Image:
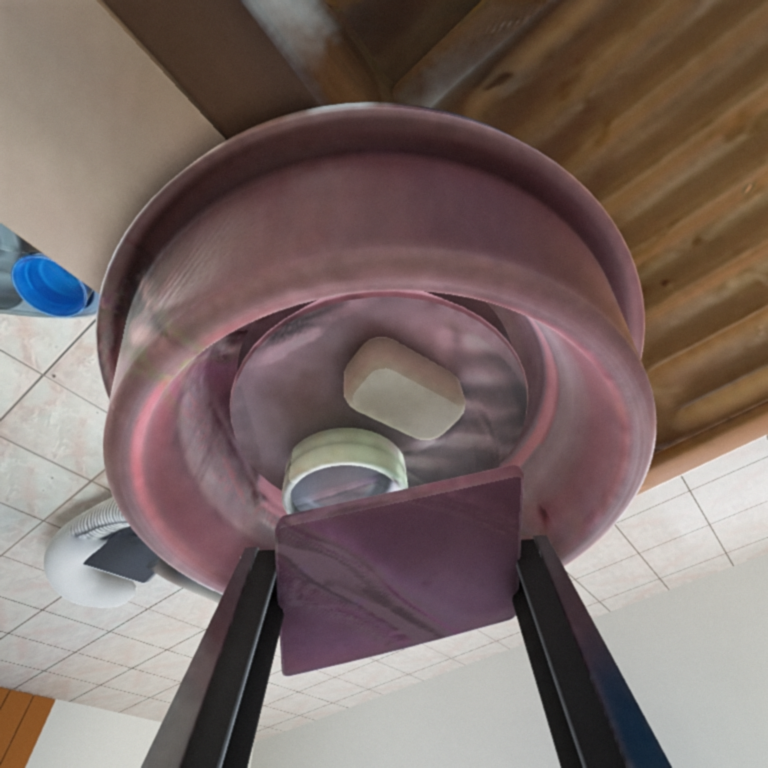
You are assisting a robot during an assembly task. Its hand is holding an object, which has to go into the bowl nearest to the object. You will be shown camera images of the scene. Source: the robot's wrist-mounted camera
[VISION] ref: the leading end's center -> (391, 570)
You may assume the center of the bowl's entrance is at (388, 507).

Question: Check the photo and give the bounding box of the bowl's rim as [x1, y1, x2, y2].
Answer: [134, 291, 622, 616]
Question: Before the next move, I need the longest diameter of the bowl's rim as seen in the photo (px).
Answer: 489
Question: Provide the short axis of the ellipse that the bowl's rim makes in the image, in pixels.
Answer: 321
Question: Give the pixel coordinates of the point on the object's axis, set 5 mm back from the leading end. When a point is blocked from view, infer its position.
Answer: (391, 583)
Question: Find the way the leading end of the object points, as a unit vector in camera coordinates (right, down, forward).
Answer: [-0.01, -0.45, 0.89]
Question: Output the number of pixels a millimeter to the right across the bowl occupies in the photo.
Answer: 3.1
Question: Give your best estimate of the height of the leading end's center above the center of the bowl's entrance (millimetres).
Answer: 10
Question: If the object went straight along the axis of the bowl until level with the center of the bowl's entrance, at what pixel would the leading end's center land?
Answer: (388, 543)
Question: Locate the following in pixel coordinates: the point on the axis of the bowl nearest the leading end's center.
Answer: (390, 535)
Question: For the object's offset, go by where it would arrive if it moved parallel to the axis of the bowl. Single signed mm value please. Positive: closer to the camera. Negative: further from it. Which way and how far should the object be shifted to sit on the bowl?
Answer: 20
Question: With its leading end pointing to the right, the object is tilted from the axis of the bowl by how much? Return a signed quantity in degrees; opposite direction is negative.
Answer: 2.6
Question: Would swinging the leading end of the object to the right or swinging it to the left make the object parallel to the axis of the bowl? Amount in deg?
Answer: 2.6° left
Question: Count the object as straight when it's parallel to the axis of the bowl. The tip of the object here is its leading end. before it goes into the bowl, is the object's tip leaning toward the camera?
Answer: no
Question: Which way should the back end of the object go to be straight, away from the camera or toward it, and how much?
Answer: Away from the camera, 11.1 degrees.
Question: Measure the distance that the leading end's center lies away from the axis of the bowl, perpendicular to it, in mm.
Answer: 20
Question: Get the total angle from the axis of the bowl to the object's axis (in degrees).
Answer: 11.5
